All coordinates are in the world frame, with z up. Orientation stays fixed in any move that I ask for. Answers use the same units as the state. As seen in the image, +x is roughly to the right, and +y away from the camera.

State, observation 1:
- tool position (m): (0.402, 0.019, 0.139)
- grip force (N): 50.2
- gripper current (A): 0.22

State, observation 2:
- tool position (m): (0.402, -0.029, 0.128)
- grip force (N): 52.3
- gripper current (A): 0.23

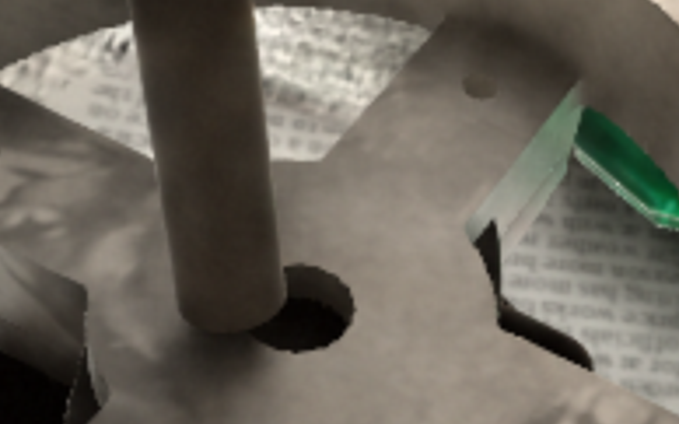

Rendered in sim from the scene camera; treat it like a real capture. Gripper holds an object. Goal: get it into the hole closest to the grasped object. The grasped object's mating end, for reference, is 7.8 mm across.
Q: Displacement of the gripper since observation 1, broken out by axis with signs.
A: (0.000, -0.048, -0.011)
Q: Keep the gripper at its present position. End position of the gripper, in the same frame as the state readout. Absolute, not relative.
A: (0.402, -0.029, 0.128)
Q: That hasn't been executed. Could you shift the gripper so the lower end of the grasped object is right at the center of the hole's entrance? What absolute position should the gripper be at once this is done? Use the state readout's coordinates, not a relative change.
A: (0.407, -0.028, 0.126)
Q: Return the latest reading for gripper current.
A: 0.23 A
